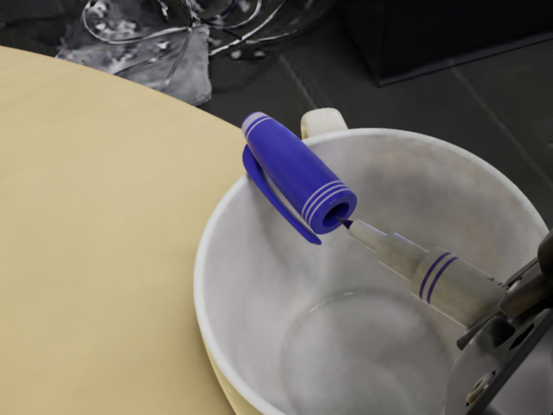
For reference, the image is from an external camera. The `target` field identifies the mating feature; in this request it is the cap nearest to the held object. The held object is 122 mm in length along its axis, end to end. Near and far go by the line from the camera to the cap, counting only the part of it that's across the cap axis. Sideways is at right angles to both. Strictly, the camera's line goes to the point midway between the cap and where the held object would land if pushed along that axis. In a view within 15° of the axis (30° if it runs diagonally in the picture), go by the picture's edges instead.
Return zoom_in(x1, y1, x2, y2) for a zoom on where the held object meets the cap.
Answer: zoom_in(260, 150, 400, 290)
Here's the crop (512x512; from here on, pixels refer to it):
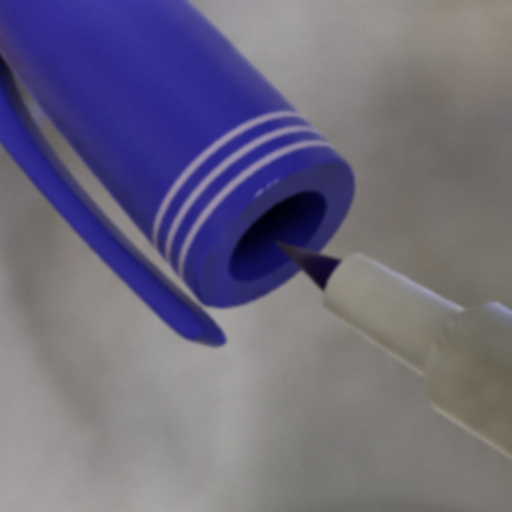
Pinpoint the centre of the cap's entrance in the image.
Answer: (277, 236)
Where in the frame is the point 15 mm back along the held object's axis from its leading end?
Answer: (409, 322)
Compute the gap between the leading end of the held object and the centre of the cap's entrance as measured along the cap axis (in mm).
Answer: 4.3
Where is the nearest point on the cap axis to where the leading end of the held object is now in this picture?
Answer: (307, 269)
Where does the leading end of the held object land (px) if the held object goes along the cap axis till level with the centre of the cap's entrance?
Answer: (241, 205)
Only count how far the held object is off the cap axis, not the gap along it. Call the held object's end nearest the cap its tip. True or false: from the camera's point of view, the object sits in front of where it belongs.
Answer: True
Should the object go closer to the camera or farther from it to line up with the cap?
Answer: Farther
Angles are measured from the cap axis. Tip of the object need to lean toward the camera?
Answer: Yes
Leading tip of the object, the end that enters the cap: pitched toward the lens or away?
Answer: Away
